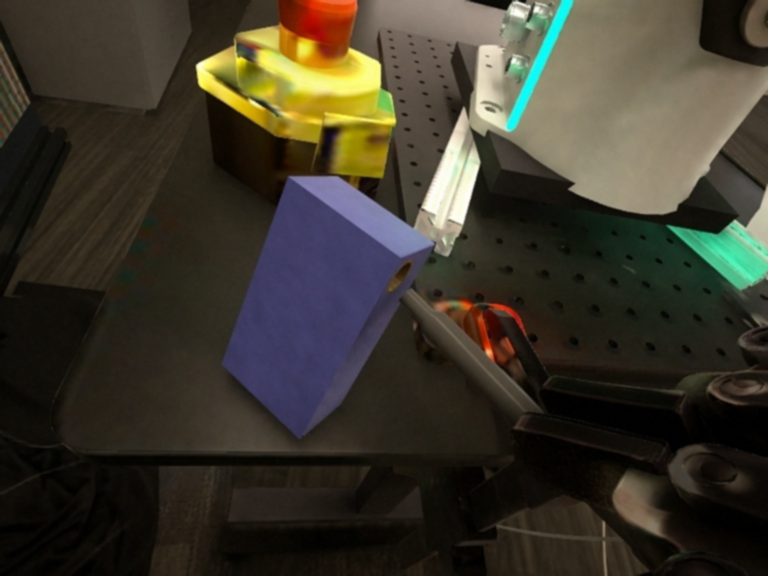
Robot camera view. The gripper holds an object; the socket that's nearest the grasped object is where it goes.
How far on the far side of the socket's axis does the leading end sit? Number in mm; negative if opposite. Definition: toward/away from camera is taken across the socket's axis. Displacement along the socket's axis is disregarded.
2.3
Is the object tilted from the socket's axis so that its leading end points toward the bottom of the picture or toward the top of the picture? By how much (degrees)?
8° up
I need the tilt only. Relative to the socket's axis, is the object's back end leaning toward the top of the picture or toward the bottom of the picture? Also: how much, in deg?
8° down
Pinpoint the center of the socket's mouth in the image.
(400, 276)
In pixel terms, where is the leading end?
(405, 294)
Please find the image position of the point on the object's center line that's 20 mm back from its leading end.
(448, 338)
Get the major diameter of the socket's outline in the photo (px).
35
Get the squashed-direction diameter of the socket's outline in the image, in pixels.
9
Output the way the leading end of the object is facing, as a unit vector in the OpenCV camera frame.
[-0.67, -0.69, 0.26]
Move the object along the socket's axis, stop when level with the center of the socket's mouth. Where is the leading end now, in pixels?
(394, 286)
